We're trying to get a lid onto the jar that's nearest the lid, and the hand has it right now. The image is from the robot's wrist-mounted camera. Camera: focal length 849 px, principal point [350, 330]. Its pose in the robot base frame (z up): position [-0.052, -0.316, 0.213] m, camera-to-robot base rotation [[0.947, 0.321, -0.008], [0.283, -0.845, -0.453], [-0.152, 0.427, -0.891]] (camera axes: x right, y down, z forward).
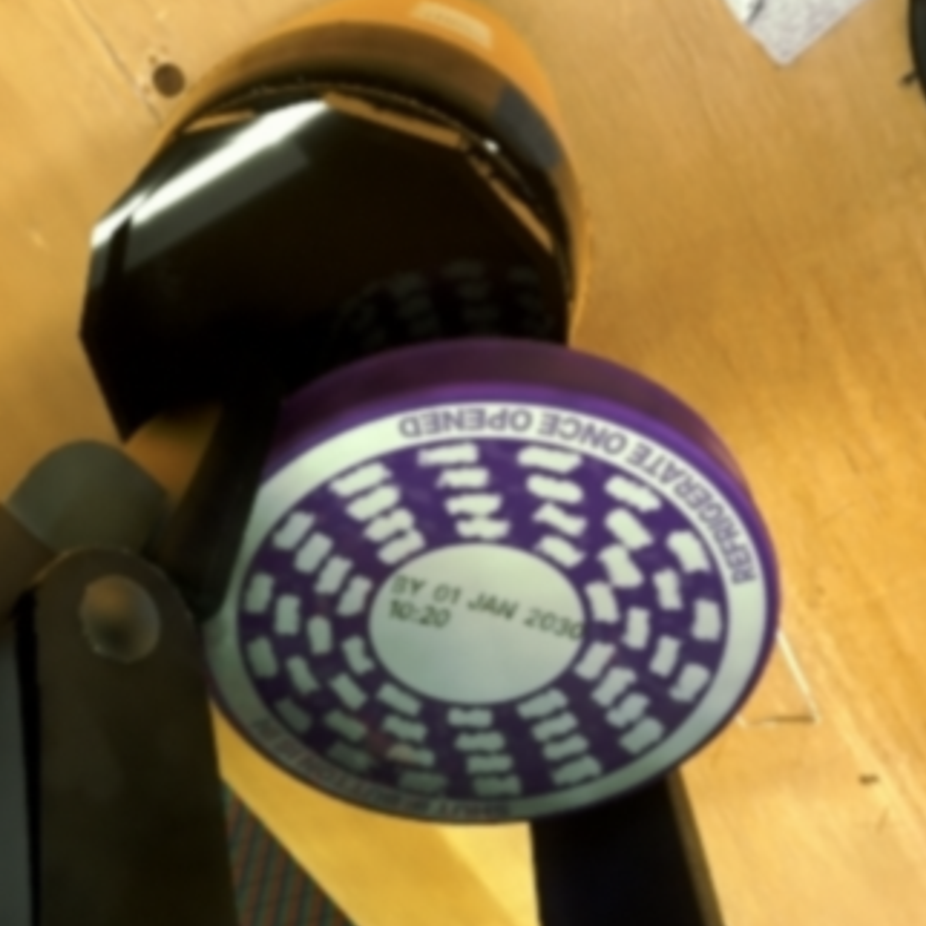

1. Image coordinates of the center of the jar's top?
[316, 359]

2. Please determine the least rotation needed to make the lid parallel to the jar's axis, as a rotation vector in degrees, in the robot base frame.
[1, -7, 0]

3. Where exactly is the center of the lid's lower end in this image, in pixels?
[470, 583]

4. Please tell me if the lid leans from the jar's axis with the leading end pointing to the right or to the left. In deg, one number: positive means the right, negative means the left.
-6.6

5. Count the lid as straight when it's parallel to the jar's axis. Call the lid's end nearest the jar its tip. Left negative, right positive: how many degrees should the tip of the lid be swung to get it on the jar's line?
6.6°

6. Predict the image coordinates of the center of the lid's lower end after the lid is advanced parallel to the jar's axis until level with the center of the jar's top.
[472, 535]

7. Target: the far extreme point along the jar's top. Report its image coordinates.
[291, 551]

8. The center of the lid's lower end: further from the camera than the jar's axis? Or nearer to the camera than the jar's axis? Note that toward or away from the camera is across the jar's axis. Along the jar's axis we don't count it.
Further

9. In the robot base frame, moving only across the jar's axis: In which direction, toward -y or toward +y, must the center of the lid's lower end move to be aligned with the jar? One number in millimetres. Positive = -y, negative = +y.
-17

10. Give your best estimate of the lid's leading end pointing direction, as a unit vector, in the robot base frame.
[-0.11, -0.02, -0.99]

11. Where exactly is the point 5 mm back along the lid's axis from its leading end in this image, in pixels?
[474, 614]

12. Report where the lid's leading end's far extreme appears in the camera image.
[423, 767]

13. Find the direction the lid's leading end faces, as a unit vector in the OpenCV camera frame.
[0.04, -0.44, 0.90]
